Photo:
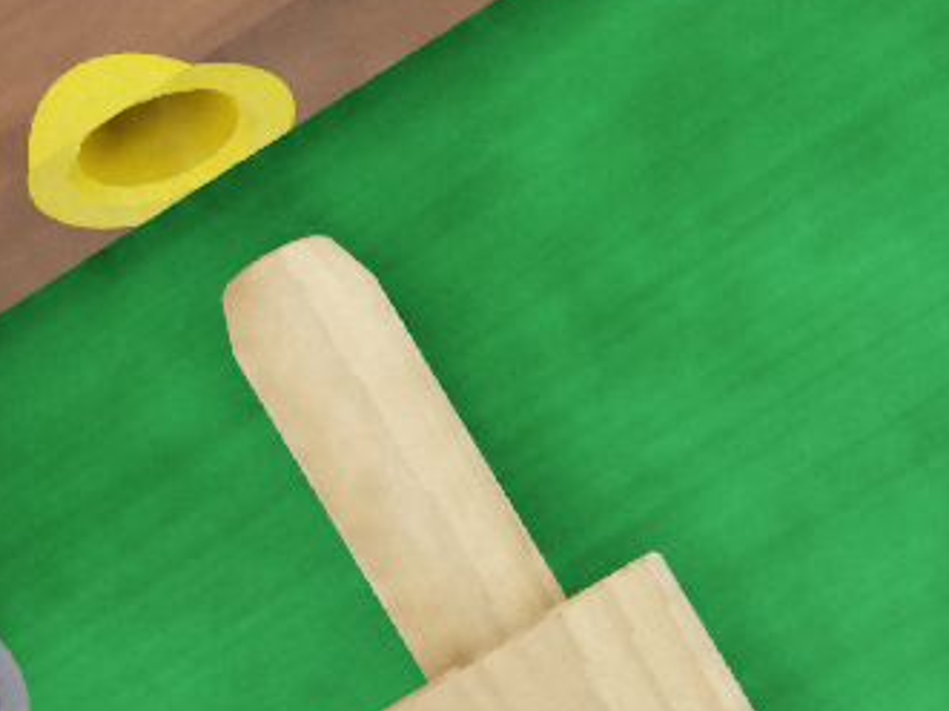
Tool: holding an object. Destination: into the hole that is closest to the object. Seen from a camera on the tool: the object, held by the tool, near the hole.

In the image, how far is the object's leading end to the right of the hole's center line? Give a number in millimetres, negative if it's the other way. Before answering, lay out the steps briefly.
Leading end at (274, 265), hole at (163, 147)
Gap along the axis ≈ 8.6 mm
Pushed straight in, it lands at (210, 123)
Its miss has a component of 52.1 px to the right
Scale that way ≈ 19.89 px/mm
Offset = 52.1 / 19.89 = 2.6 mm
Answer: 2.6

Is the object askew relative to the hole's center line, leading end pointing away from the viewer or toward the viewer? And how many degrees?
12° toward

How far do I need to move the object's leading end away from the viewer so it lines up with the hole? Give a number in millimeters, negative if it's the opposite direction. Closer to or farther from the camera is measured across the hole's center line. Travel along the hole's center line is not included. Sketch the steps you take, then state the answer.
Leading end at (274, 265), hole at (163, 147)
Gap along the axis ≈ 8.6 mm
Pushed straight in, it lands at (210, 123)
Its miss has a component of 4.9 px toward the viewer
Scale that way ≈ 9.98 px/mm
Offset = 4.9 / 9.98 = 0.5 mm
Answer: 0.5

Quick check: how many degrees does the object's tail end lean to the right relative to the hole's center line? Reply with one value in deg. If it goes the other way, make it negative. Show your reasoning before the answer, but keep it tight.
Leading end at (274, 265)
20 mm back along its center line: (479, 608)
If it were straight, that would be at (434, 617)
The difference has a component of 46.6 px to the right
At about 20.71 px/mm, that's 46.6 / 20.71 = 2.3 mm
Its tail end leans asin(2.3 / 20) = 7° that way, so its leading end points to the left
Answer: 7

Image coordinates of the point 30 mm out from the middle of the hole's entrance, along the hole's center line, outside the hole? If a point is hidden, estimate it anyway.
(396, 669)

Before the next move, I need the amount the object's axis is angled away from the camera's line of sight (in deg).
77
